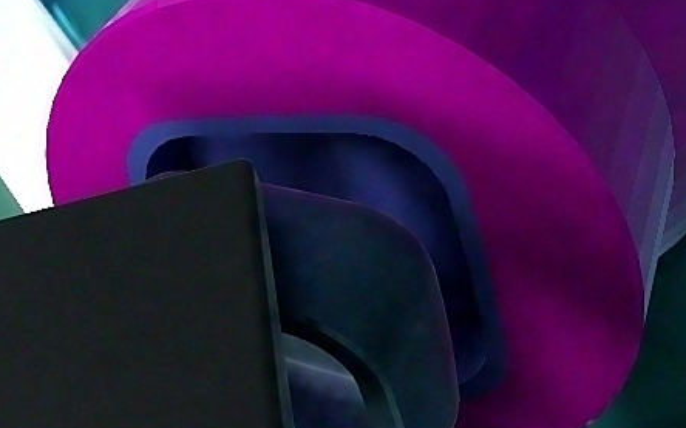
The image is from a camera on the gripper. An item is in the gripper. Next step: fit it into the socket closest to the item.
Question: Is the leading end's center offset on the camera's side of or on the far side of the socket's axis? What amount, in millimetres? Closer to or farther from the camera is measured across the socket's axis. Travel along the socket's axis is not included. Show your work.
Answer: Leading end at (313, 270), socket at (311, 266)
Gap along the axis ≈ 4.9 mm
Pushed straight in, it lands at (330, 237)
Its miss has a component of 34.3 px towards the camera
Scale that way ≈ 6.62 px/mm
Offset = 34.3 / 6.62 = 5.2 mm
=> camera's side, 5.2 mm

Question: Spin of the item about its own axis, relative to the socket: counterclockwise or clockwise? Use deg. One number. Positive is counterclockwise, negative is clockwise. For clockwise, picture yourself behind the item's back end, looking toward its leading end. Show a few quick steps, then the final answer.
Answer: Across its leading end, its midline runs from (198, 243) to (445, 300)
Matched to the socket, that would run from (203, 254) to (441, 287)
So it's rolled about 7° clockwise
=> -7

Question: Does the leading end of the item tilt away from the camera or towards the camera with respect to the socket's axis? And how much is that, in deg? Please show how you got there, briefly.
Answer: If it were straight, the item would be seen about 49° from end-on
It's seen about 59° from end-on
Its back end leans 59 - 49 = 10° away from the camera, so its leading end points towards the camera
=> towards, 10 degrees

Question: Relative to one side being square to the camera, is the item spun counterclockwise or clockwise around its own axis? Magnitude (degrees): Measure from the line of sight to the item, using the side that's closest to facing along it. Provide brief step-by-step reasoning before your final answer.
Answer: Across its leading end, its midline runs from (198, 243) to (445, 300)
Square to the camera, that would run from (193, 203) to (437, 339)
So it's rolled about 29° counterclockwise
=> counterclockwise, 29 degrees

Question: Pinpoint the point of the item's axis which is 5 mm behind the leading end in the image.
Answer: (291, 309)

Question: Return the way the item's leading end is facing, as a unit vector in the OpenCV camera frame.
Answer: [0.46, -0.70, 0.55]

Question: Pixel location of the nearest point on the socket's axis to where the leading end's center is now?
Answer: (294, 298)
